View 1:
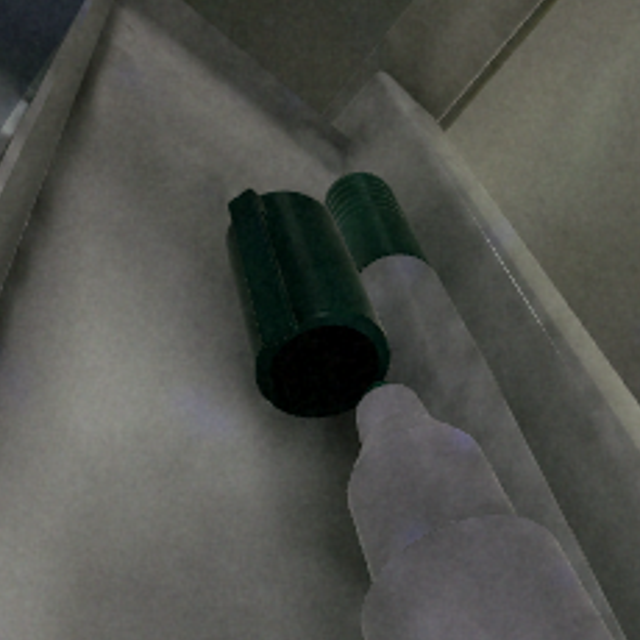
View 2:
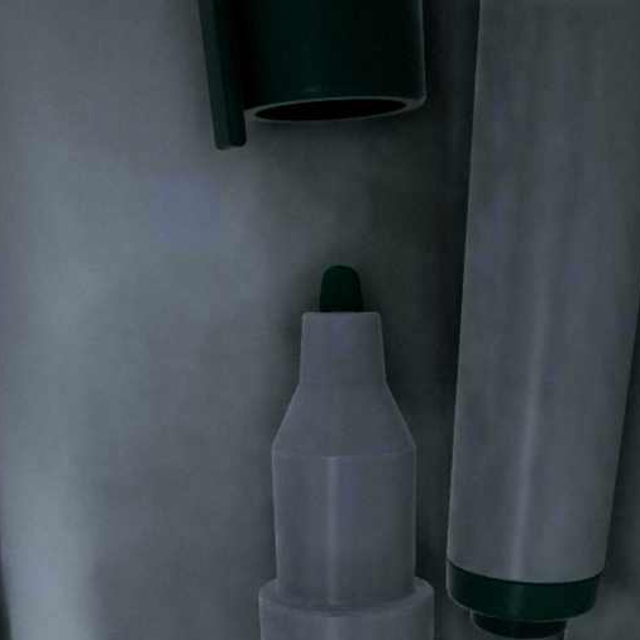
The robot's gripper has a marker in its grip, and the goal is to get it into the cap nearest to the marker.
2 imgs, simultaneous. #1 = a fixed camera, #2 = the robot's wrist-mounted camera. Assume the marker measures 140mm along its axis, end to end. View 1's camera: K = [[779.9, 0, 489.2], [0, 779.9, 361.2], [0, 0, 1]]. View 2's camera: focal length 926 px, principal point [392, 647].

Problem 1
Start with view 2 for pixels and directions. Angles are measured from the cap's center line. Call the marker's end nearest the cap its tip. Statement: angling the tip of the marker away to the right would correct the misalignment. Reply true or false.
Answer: false
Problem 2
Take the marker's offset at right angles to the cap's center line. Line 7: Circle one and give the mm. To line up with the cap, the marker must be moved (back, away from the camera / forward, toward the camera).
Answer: Back, away from the camera, 8 mm
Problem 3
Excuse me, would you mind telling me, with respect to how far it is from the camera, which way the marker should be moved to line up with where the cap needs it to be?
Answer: Farther from the camera
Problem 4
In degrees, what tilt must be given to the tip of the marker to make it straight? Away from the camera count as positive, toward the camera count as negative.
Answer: -4.9°
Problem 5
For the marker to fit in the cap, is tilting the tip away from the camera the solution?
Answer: No
